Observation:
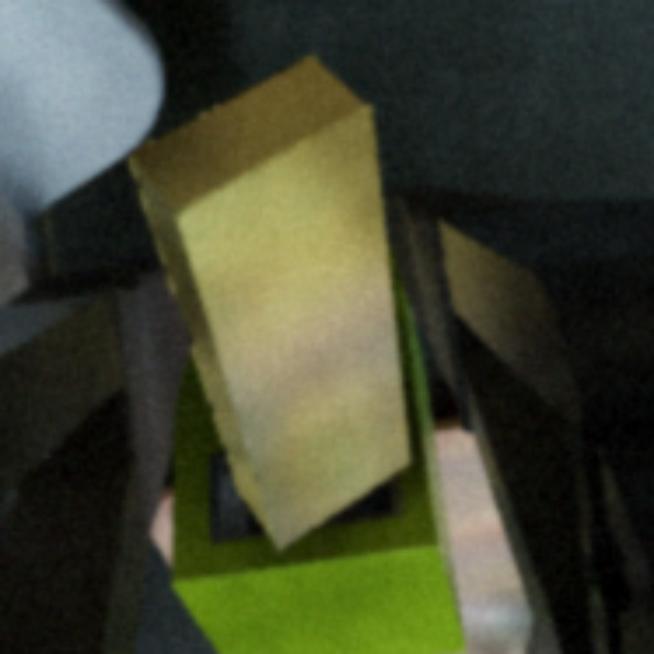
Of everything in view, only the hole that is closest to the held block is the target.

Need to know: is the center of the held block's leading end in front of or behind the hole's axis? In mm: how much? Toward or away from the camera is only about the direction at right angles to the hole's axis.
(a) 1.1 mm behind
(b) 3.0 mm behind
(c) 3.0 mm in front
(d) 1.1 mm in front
c
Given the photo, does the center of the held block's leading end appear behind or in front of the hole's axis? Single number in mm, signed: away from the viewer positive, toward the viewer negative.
-3.0
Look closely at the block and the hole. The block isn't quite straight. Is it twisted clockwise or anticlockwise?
anticlockwise
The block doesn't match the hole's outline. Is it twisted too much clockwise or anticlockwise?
anticlockwise
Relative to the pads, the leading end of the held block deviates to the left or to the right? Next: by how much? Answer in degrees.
Left, 1.3 degrees
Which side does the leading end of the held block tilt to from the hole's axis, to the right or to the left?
Left
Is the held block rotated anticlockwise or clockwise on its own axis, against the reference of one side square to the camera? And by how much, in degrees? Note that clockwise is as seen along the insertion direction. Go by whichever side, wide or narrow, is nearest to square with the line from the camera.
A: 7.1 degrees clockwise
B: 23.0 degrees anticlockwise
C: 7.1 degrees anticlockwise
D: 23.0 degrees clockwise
B
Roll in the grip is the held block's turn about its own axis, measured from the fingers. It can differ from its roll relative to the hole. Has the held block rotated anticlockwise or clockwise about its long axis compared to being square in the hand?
Anticlockwise
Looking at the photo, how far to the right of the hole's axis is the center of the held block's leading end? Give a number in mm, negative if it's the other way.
+3.4
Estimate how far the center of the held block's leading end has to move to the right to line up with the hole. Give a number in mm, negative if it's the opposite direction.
-3.4
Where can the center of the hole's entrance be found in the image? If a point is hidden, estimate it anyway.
(303, 484)
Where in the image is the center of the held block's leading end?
(326, 481)
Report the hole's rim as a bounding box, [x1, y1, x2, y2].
[219, 432, 393, 537]
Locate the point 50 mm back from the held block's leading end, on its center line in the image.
(282, 281)
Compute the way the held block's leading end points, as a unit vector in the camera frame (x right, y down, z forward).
[0.13, 0.66, 0.74]
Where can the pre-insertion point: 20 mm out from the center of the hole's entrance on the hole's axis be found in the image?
(276, 420)
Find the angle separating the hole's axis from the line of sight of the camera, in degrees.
29.5 degrees
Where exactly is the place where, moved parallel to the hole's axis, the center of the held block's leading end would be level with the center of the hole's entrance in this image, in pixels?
(330, 492)
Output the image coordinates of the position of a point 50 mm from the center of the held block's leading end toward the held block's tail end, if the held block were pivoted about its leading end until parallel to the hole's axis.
(251, 292)
